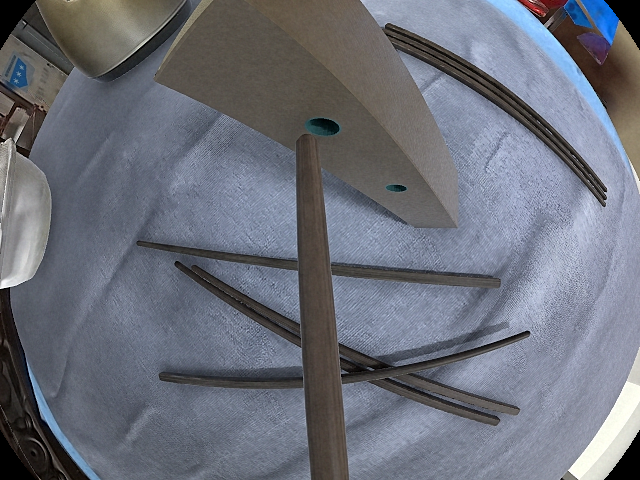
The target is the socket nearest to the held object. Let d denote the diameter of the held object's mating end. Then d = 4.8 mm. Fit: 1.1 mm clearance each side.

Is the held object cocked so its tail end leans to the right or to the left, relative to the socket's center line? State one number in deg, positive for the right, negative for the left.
8.5
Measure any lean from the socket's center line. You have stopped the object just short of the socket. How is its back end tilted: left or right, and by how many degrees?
Right, 8.5°
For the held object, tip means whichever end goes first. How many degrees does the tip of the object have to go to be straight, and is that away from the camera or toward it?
20.8°, toward the camera
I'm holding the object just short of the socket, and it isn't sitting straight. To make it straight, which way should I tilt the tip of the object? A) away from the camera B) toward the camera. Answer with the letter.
B
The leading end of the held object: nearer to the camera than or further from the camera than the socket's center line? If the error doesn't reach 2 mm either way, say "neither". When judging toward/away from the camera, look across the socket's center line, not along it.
neither
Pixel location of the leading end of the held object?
(306, 139)
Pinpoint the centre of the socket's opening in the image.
(322, 127)
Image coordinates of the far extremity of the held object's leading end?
(306, 147)
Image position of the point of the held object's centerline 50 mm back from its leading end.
(325, 426)
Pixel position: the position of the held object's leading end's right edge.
(317, 139)
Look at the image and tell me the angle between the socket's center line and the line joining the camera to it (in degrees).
58.6 degrees
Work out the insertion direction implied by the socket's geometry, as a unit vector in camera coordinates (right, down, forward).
[0.12, -0.99, 0.11]
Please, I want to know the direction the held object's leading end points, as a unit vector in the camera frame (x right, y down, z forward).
[-0.07, -0.90, 0.44]
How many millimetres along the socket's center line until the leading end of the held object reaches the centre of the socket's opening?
3.7 mm
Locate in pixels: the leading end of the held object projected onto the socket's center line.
(320, 142)
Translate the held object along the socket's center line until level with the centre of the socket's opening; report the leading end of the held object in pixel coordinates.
(308, 124)
